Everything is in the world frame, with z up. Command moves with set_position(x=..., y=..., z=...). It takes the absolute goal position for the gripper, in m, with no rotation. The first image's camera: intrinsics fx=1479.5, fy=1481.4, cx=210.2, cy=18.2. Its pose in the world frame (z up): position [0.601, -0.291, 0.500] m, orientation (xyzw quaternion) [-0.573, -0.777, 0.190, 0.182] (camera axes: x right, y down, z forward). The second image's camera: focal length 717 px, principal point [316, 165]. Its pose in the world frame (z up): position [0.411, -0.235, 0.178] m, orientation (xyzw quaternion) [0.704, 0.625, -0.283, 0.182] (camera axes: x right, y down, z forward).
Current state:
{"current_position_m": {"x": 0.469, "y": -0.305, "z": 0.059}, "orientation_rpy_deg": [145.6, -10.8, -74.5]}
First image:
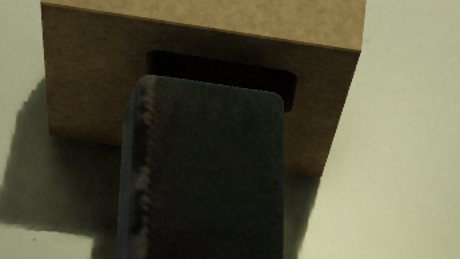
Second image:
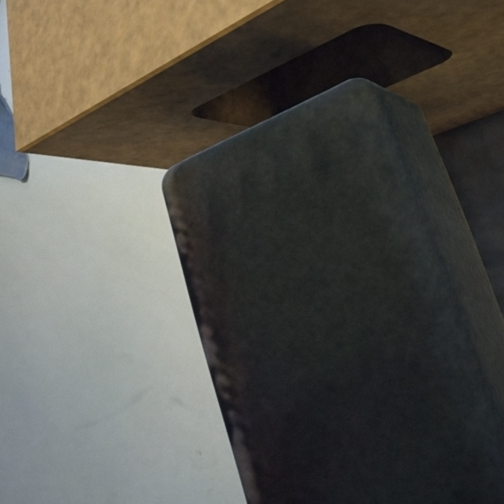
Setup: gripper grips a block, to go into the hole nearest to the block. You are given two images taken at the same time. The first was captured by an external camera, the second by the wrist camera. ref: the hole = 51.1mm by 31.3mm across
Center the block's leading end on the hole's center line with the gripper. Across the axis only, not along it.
set_position(x=0.468, y=-0.300, z=0.052)
